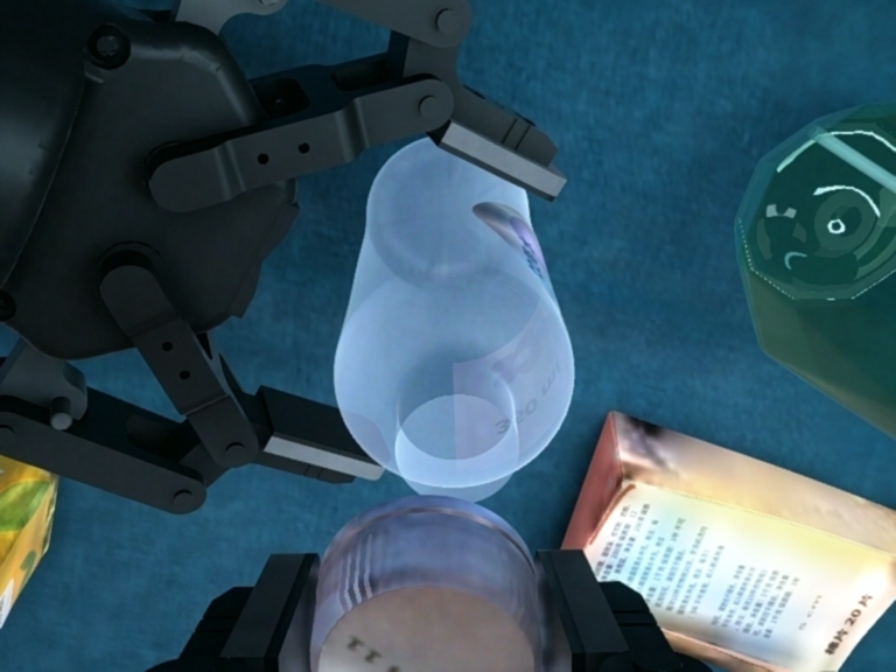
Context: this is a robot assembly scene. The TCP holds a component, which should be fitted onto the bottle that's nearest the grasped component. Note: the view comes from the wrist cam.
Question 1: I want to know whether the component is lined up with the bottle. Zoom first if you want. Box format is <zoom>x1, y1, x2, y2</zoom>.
<zoom>220, 212, 680, 672</zoom>
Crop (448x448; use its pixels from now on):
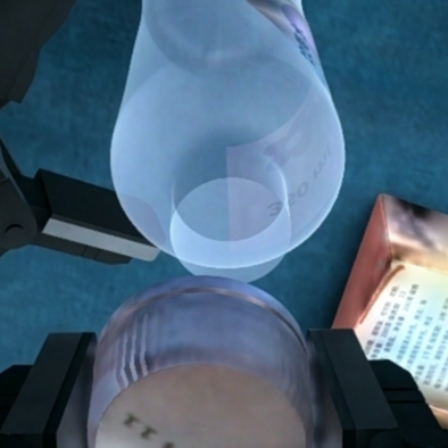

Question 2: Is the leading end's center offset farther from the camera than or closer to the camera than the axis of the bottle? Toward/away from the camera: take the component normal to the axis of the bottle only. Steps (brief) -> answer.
Leading end at [201, 363], bottle at [230, 232]
Gap along the axis ≈ 51.5 mm
Pushed straight on, it lands at [200, 211]
Its miss has a component of 21.8 px closer to the camera
Scale that way ≈ 4.34 px/mm
Offset = 21.8 / 4.34 = 5.0 mm
Final answer: closer

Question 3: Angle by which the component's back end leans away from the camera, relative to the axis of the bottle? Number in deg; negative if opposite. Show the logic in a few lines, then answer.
Leading end at [201, 363]
10 mm back along its center line: [201, 408]
If it were straight, that would be at [201, 404]
The difference has a component of 3.9 px farther from the camera
At about 5.64 px/mm, that's 3.9 / 5.64 = 0.7 mm
Its back end leans asin(0.7 / 10) = 4° that way, so its leading end points closer to the camera
Final answer: 4
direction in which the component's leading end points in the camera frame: [-0.02, -0.43, 0.90]
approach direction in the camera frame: [-0.02, -0.37, 0.93]
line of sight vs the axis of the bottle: 28 deg
